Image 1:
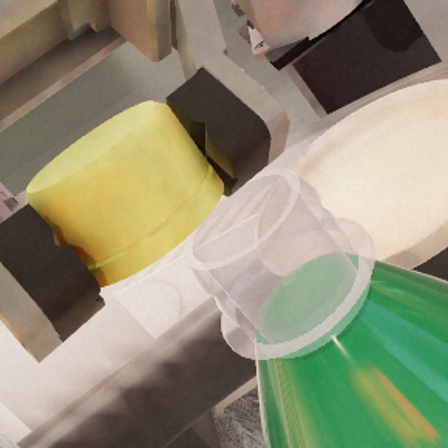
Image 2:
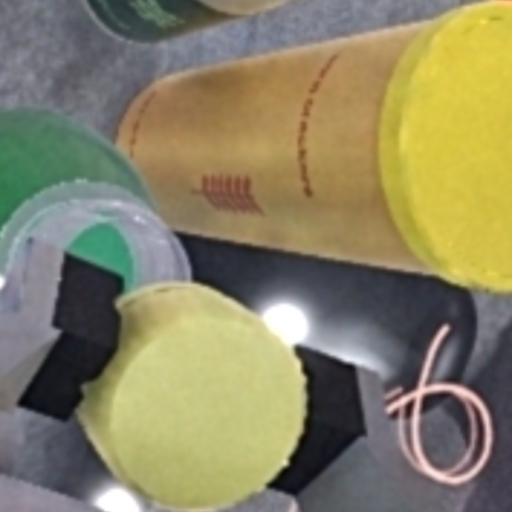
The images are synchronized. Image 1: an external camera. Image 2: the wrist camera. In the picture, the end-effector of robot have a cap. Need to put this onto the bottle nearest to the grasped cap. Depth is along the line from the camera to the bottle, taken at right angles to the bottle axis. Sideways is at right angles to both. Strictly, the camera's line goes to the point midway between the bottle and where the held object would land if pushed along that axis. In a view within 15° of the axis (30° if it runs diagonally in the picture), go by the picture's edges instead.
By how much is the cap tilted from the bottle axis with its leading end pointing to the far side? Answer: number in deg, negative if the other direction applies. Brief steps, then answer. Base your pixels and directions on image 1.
If it were straight, the cap would be seen about 68° from end-on
It's seen about 73° from end-on
Its rear end leans 73 - 68 = 5° to the far side, so its leading end points to the near side
Final answer: -5
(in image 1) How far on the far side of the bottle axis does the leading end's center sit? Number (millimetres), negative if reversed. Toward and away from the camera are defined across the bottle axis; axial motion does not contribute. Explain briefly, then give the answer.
Image 1: leading end at x=152, y=230, bottle at x=240, y=217
Image 2: leading end at x=172, y=380, bottle at x=118, y=288
Let g be the gap along the axis, d the offset away from image 1's camera, and s the offset to the right in image 1
s ≈ -13.6 mm
In image 1 it looks 8.3 mm out along the axis: 0.9 g + 0.43 d + 0.02 s = 8.3
In image 2 it looks 10.3 mm across the axis (down is positive): 0.97 d - 0.25 s = 10.3
Solving: g = 6.1 mm, d = 7.1 mm
Final answer: 7.1
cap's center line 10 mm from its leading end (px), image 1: x=120, y=186
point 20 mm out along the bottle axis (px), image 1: x=173, y=134
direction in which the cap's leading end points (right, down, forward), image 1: [0.54, 0.81, 0.24]
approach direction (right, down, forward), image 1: [0.58, 0.74, 0.34]
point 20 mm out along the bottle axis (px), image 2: x=166, y=307
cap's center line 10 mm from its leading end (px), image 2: x=190, y=398
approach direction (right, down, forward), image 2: [-0.43, 0.03, 0.90]
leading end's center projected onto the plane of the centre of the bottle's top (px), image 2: x=157, y=372
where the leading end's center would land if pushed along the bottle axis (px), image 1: x=172, y=253
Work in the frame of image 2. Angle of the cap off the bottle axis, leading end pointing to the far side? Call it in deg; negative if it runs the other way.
6
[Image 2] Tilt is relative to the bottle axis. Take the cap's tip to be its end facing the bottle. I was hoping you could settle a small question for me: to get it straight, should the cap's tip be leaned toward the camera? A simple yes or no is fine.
Yes
